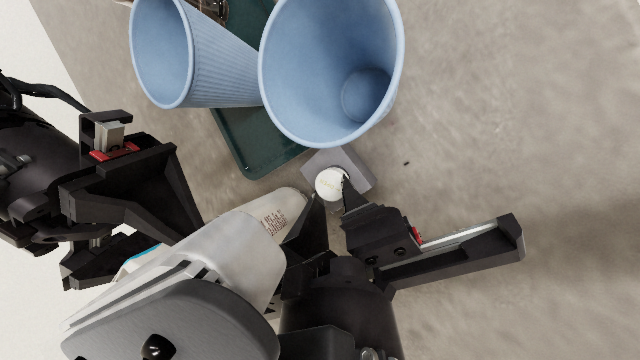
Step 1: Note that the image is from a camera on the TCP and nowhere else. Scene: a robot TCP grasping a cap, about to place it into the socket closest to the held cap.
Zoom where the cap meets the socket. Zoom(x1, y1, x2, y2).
zoom(280, 140, 380, 240)
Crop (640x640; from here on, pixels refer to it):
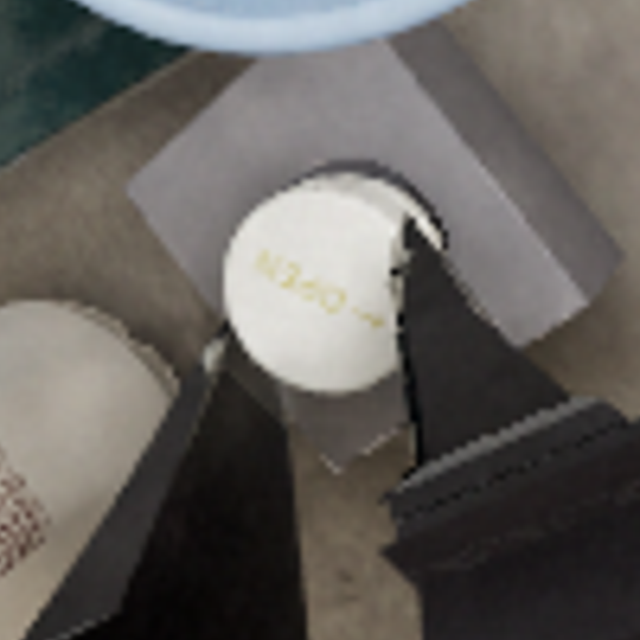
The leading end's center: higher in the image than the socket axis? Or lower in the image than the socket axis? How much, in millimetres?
higher, 0.5 mm
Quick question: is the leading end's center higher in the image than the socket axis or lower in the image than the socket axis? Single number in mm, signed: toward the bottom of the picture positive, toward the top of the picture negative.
-0.5
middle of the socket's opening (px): [354, 256]
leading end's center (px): [349, 271]
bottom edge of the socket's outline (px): [352, 349]
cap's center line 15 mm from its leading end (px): [319, 293]
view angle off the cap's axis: 21 deg
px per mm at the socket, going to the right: 5.9
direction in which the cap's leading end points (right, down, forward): [0.35, -0.20, 0.91]
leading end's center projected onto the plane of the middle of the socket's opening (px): [373, 255]
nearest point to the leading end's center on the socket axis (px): [329, 272]
